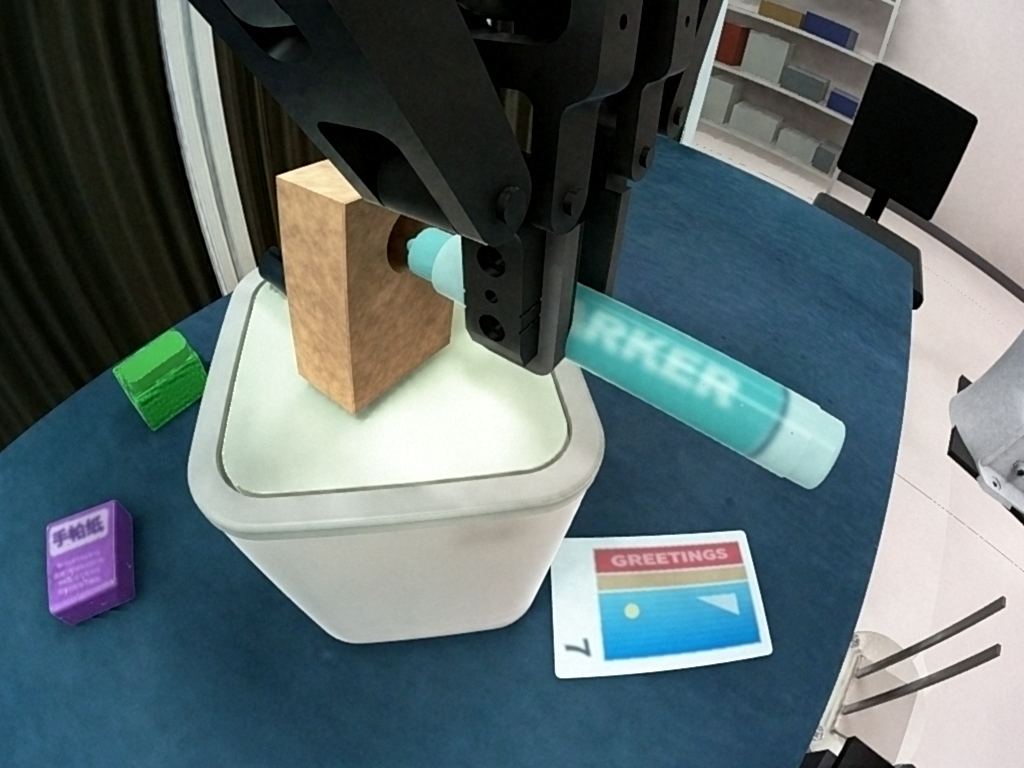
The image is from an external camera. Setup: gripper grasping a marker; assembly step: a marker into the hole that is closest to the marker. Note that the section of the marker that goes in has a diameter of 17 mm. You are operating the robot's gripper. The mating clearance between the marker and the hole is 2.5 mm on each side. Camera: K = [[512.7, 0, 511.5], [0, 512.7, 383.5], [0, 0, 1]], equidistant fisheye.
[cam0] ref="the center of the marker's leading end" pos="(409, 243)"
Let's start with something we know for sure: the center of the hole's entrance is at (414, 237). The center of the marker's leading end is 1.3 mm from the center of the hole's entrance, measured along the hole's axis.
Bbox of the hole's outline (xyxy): [386, 200, 439, 273]
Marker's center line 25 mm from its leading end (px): (479, 275)
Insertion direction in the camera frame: [-0.83, -0.46, 0.32]
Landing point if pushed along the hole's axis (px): (405, 242)
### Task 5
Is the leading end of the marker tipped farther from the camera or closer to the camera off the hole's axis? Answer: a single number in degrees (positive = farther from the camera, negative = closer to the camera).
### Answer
2.8
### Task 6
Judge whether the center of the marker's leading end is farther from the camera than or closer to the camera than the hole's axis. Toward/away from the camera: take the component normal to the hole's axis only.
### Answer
Closer
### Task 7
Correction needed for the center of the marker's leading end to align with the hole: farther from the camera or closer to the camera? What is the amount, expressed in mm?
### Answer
3 mm farther
